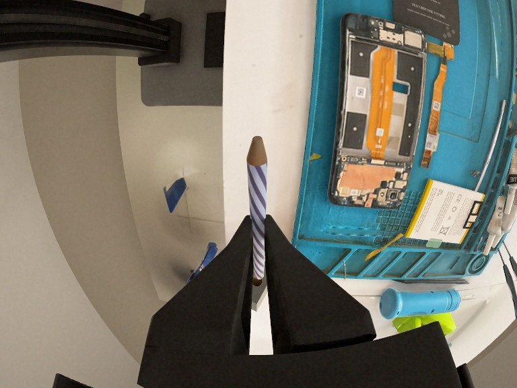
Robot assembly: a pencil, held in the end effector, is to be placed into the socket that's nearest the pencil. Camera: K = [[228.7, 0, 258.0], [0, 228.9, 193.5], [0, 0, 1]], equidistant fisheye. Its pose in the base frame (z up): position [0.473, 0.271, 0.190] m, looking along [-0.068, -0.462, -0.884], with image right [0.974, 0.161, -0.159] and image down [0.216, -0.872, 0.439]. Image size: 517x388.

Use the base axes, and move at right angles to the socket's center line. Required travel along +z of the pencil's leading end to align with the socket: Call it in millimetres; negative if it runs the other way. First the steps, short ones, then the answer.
Move right ≈ -1.8 mm, along [0.98, 0.14, -0.14]
Move to the far side ≈ 3.7 mm, along [-0.18, 0.40, -0.90]
z: -1.8 × -0.14 + 3.7 × -0.9 = -3.1 mm
=> -3.1
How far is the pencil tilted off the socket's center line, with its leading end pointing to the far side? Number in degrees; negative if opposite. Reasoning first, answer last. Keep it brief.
If it were straight, the pencil would be seen about 18° from end-on
It's seen about 19° from end-on
Its rear end leans 19 - 18 = 1° to the far side, so its leading end points to the near side
=> -1
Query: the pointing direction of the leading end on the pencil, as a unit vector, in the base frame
[0.09, -0.91, -0.40]
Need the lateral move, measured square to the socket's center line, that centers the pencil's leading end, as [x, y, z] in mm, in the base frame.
[-2.4, 1.2, -3.1]
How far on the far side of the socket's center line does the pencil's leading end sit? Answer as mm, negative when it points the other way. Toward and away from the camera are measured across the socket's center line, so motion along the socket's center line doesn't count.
-3.7
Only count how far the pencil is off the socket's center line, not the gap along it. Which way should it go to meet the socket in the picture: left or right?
Left
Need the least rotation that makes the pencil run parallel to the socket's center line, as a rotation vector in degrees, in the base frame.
[1, 1, -1]
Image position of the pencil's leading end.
(259, 275)
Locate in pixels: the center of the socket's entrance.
(256, 281)
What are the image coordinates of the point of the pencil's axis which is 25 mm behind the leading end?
(258, 263)
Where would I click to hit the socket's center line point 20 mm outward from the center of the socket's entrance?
(257, 274)
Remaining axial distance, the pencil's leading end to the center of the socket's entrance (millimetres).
Can't tell exactly at this size: roughly 13 to 35 mm. A closer look would settle it.
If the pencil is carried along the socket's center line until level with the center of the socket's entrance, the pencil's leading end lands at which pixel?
(258, 285)
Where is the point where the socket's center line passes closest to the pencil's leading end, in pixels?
(257, 270)
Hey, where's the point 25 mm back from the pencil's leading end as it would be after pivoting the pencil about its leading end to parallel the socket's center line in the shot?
(259, 263)
